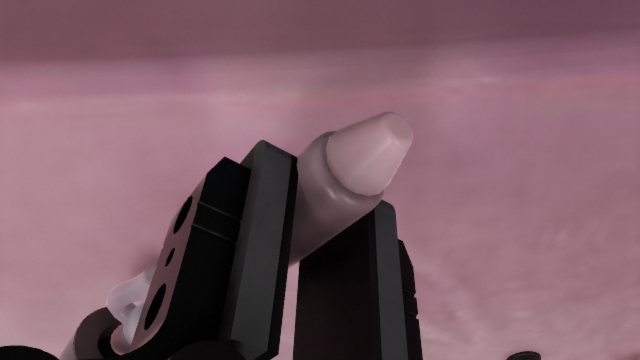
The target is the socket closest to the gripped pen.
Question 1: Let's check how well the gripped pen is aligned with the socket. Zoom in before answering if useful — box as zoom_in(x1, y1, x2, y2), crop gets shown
zoom_in(70, 260, 170, 360)
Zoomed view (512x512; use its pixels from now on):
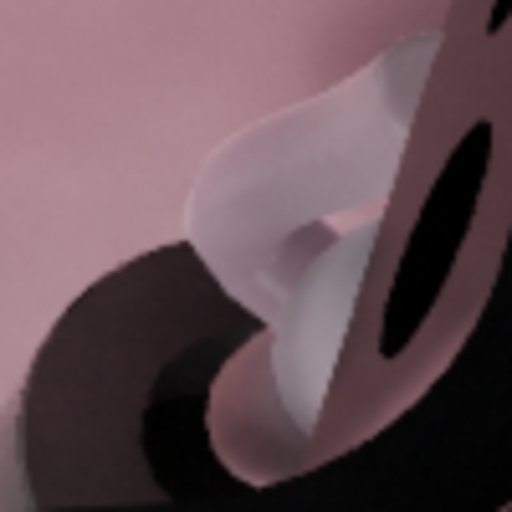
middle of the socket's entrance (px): [252, 429]
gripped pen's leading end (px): [282, 415]
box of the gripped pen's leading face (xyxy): [201, 338, 359, 495]
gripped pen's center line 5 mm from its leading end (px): [302, 400]
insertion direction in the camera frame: [-0.55, 0.61, 0.57]
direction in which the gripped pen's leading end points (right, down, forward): [-0.55, 0.43, 0.72]
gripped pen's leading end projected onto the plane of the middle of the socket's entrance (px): [266, 436]
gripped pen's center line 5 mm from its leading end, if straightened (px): [306, 383]
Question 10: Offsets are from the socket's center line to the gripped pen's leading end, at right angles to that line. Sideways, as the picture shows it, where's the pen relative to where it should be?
Too far right
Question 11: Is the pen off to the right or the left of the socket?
It's off to the right.
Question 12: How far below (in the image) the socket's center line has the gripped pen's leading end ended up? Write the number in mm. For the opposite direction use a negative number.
0.2
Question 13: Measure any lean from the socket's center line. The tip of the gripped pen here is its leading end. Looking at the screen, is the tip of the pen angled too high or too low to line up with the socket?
Too high
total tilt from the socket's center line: 13°
